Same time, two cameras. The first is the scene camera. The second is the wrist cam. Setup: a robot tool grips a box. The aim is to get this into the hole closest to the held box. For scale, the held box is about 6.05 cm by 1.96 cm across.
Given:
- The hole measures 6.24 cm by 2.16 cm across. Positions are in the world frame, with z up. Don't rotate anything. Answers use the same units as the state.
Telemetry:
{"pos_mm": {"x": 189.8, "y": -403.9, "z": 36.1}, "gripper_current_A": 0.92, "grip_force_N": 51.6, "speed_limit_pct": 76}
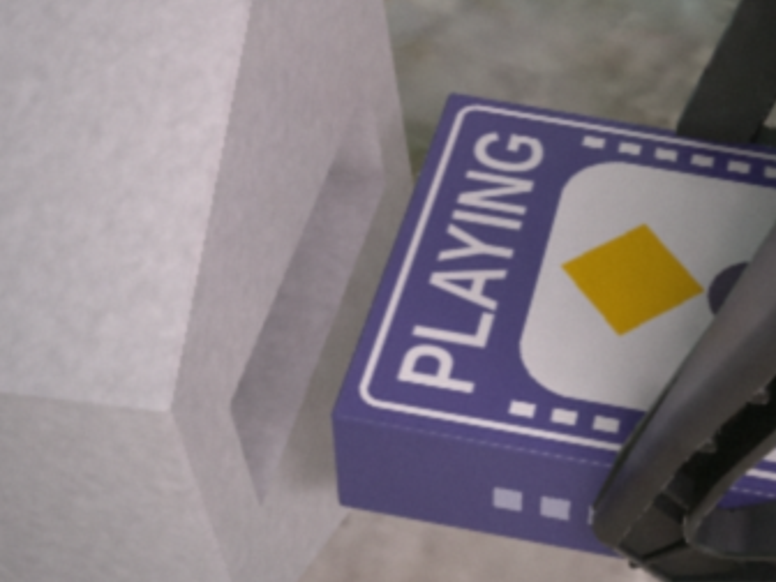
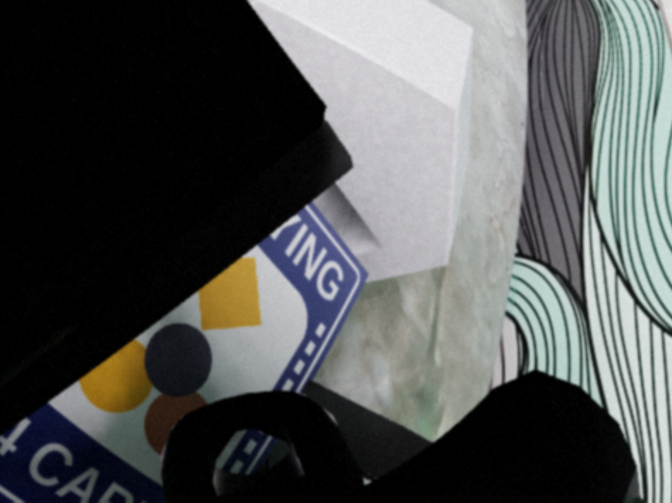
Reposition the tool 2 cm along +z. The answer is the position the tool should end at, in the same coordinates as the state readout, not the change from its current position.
{"x": 189.8, "y": -403.9, "z": 56.1}
